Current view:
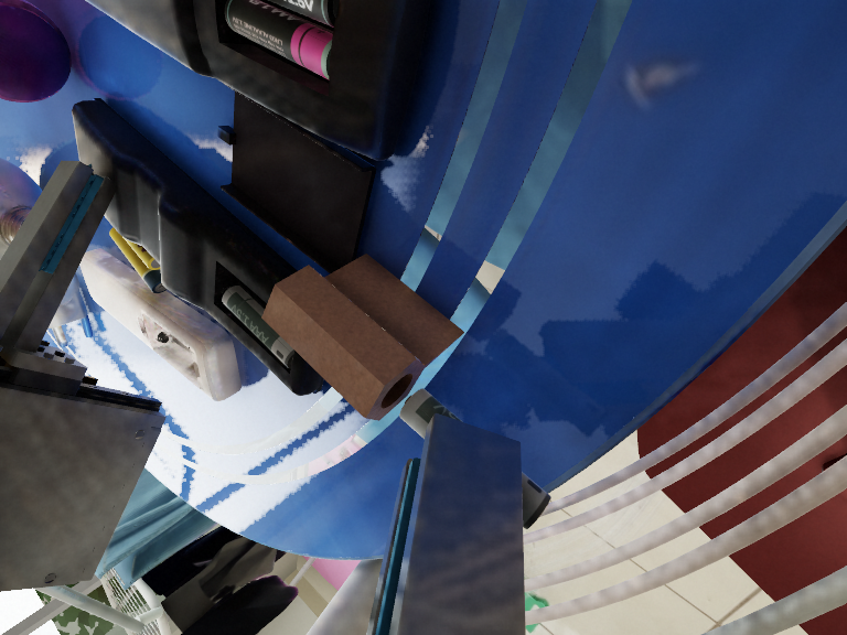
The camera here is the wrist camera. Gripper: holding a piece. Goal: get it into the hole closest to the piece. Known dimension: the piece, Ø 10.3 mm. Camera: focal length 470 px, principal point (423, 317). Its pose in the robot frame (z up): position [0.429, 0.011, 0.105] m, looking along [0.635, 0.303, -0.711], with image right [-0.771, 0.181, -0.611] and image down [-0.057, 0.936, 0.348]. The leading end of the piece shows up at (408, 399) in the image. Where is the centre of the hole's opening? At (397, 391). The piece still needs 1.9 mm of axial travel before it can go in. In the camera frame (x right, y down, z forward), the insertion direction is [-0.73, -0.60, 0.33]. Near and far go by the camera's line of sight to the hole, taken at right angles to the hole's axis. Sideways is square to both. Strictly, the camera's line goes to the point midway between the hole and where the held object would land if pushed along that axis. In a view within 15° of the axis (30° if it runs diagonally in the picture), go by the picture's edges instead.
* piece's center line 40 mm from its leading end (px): (525, 501)
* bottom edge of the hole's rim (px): (381, 408)
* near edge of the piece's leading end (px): (405, 396)
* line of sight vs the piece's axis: 77 deg
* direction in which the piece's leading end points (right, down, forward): [-0.75, -0.59, 0.31]
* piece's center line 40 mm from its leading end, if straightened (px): (522, 504)
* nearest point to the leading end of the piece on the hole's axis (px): (402, 395)
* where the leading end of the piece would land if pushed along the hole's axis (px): (403, 395)
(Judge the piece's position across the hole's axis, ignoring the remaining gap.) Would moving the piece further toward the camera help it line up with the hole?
Yes
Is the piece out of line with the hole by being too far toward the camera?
No
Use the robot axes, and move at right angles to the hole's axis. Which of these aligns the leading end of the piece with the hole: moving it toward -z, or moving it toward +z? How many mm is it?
+z, 5.0 mm
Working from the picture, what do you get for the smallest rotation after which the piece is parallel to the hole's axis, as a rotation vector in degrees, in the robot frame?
[1, 1, 0]
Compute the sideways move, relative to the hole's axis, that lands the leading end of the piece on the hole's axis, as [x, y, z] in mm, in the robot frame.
[-3.2, -4.4, 5.0]
